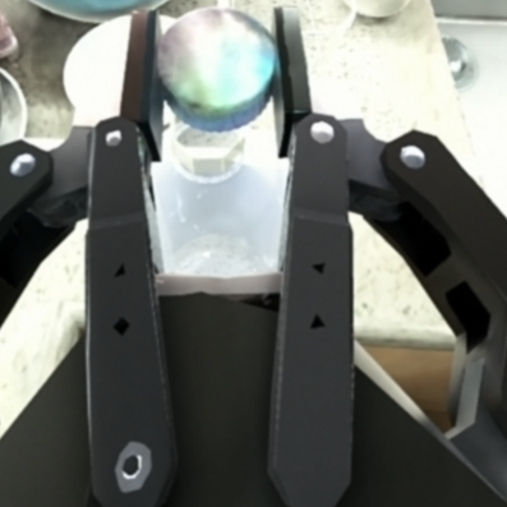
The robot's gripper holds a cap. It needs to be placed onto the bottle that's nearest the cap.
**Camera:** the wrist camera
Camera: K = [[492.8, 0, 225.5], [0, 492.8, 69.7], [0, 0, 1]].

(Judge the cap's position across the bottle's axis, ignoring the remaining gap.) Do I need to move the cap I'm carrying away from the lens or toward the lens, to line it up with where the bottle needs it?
I need to move it away from the lens.
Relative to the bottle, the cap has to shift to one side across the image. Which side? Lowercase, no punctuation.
left
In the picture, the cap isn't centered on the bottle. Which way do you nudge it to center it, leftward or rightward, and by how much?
Leftward, 4.0 mm
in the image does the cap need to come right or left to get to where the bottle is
left
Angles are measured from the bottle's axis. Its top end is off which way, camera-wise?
Toward the camera.
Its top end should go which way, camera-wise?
Away from the camera.
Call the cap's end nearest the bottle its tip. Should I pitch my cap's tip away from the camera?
No.
